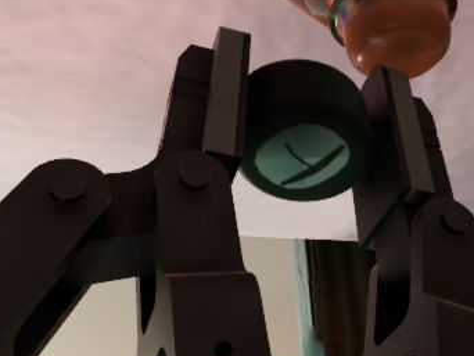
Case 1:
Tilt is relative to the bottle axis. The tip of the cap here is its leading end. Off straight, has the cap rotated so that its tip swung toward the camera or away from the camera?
Away from the camera
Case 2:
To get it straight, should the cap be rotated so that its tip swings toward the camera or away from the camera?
Toward the camera
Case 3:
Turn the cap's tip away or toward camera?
toward
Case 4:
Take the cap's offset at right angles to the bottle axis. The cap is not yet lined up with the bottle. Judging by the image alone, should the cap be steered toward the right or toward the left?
Toward the right
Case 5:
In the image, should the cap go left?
No
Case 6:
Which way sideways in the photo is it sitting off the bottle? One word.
left
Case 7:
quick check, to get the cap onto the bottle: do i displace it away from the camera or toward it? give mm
away from the camera, 4.3 mm
